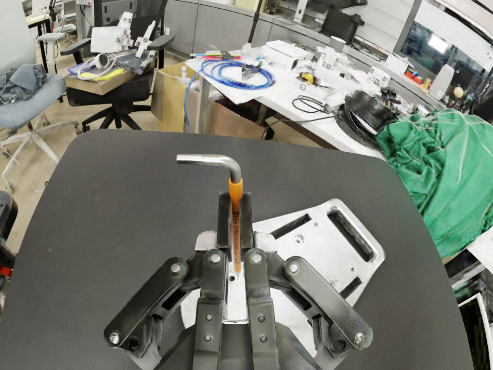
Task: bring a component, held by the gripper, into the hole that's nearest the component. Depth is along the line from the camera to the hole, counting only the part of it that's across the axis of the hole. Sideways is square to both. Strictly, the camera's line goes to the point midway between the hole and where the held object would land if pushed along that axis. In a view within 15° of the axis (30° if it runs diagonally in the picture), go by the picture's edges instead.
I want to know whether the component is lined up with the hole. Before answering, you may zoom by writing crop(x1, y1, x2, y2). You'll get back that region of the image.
crop(190, 230, 290, 330)
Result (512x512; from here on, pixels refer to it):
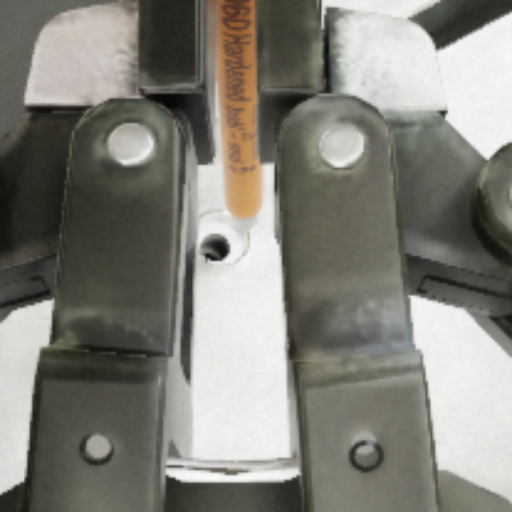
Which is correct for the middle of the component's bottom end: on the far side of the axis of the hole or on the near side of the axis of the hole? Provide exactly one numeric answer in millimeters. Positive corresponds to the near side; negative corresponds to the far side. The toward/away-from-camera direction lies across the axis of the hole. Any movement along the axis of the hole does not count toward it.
-1.9
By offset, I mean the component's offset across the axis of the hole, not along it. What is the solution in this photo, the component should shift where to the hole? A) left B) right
A
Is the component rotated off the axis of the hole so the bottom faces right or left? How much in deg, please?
10° right
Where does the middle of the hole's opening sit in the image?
(220, 237)
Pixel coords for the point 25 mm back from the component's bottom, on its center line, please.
(242, 174)
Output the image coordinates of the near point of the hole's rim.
(208, 261)
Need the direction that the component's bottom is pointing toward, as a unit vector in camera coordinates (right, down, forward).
[-0.02, 0.67, 0.74]
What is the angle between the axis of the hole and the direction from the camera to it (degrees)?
21
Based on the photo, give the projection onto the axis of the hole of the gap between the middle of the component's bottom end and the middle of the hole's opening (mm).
9.3
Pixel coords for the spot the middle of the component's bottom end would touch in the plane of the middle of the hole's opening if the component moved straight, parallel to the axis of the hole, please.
(237, 236)
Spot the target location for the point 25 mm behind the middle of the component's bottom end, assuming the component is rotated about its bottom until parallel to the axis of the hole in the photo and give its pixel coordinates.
(266, 176)
